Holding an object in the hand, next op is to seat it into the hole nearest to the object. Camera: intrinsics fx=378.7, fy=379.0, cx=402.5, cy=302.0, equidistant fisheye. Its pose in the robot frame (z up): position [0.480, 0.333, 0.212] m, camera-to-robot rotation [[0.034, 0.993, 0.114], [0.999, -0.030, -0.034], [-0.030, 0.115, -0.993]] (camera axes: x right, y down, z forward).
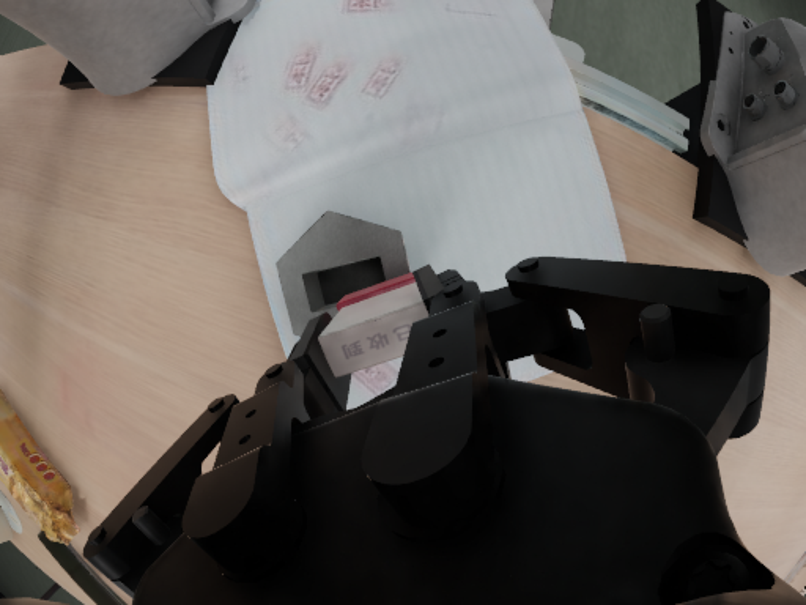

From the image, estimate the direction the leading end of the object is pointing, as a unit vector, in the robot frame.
[-0.07, -0.02, -1.00]
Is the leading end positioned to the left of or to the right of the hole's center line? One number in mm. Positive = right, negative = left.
21
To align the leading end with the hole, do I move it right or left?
left
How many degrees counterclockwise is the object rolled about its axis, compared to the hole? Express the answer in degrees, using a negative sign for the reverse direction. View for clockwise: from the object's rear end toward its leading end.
6
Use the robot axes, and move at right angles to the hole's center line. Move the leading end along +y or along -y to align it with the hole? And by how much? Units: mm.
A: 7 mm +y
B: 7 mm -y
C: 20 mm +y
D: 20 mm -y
D
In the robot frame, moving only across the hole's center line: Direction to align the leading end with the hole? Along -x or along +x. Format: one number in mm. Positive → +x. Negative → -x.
-8
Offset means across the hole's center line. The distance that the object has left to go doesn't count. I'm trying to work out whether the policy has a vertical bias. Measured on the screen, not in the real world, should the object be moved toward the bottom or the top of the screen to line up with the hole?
Top
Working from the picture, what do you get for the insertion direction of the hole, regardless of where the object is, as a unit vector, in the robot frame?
[0.00, 0.00, -1.00]
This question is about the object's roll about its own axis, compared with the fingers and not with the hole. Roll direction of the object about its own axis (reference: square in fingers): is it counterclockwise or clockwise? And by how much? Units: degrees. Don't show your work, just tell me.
clockwise, 6°
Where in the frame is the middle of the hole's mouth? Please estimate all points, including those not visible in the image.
(344, 284)
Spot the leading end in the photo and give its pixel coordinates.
(388, 301)
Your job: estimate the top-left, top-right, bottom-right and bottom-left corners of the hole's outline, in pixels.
(301, 274), (379, 254), (389, 294), (311, 313)
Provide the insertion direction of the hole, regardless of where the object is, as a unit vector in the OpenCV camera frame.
[0.03, -0.12, 0.99]
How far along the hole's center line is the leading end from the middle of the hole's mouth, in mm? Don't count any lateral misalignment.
Hard to tell from nearly end-on: roughly 0 to 15 mm. A look from the side would help.
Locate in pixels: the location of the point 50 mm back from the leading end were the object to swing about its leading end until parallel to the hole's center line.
(377, 318)
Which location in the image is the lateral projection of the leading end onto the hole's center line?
(344, 284)
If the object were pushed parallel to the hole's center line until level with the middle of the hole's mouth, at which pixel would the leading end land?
(388, 300)
